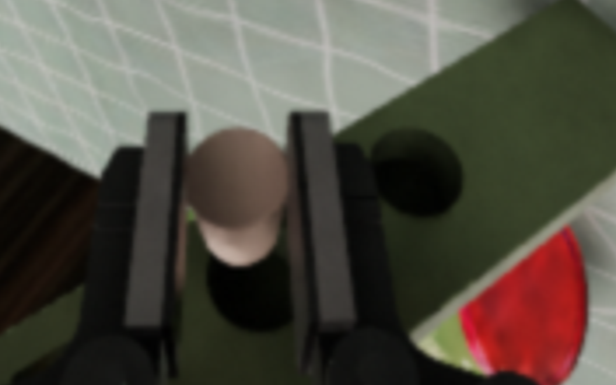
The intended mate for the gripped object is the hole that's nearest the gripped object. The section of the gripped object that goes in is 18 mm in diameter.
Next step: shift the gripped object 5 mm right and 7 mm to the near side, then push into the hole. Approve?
No. Swing the gripped object's rear end 4 degrees right and 3 degrees to the far side, pivoting on its leading end. Then make that move, and push it straight in.
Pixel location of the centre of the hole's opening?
[260, 274]
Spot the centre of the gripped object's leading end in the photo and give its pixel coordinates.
[241, 226]
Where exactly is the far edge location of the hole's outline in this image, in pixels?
[266, 222]
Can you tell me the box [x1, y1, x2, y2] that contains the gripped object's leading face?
[203, 189, 279, 266]
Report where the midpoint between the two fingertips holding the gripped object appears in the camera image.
[238, 172]
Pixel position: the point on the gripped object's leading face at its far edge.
[246, 189]
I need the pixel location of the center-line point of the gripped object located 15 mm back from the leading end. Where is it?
[238, 199]
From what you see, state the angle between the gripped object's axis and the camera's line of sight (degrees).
19
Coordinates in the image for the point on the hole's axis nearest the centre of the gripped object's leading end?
[261, 264]
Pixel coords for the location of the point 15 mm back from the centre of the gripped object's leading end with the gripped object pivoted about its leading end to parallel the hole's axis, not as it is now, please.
[244, 195]
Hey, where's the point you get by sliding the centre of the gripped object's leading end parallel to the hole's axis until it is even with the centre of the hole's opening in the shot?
[240, 237]
